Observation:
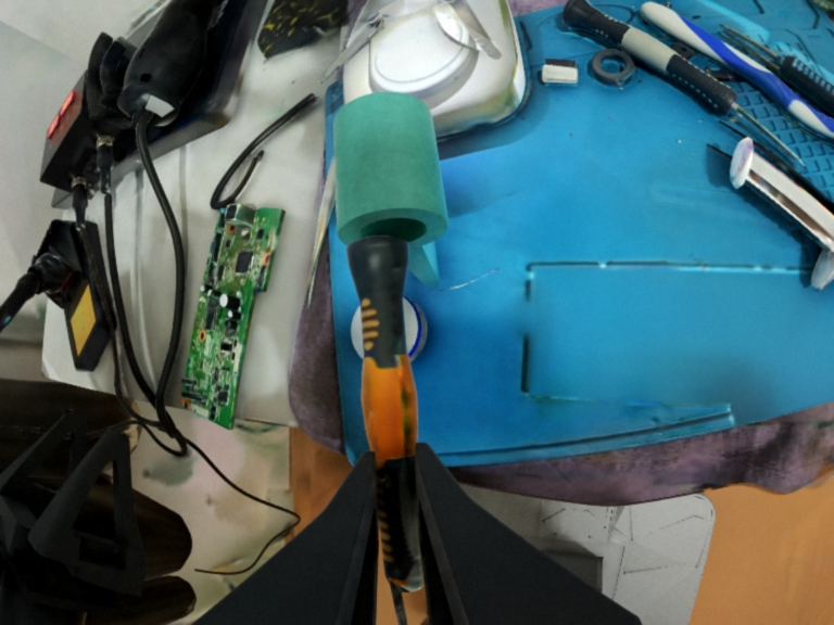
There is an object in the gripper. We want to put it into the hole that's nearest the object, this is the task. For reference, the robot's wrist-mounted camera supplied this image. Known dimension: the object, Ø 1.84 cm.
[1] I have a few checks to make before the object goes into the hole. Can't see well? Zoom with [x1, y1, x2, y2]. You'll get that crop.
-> [200, 120, 540, 460]
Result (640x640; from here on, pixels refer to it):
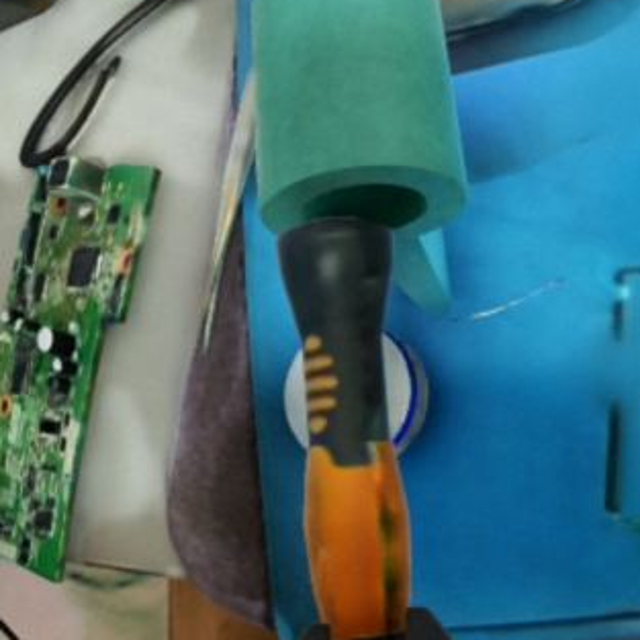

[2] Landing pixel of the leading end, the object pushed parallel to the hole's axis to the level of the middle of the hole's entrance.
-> (331, 200)

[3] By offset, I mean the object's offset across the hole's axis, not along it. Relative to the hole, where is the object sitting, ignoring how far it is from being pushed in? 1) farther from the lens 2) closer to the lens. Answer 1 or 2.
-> 2

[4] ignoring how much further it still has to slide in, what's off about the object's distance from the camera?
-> it's too close

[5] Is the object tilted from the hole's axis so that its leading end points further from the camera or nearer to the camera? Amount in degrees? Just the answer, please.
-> 3 degrees nearer

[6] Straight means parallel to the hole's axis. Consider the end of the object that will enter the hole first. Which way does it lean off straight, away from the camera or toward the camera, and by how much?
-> Toward the camera, 3°

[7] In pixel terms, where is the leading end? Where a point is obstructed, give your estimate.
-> (334, 227)

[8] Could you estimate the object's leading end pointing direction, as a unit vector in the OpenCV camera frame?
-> [-0.09, -0.98, 0.16]

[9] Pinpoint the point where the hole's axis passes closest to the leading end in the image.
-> (366, 237)

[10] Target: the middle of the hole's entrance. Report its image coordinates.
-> (364, 211)

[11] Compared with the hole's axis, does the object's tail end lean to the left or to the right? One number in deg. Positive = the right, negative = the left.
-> -1

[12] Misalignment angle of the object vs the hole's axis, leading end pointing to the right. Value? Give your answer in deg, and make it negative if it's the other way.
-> +1

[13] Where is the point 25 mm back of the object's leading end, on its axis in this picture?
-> (345, 388)

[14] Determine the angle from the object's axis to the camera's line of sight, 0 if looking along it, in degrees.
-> 71

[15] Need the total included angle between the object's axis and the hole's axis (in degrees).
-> 3
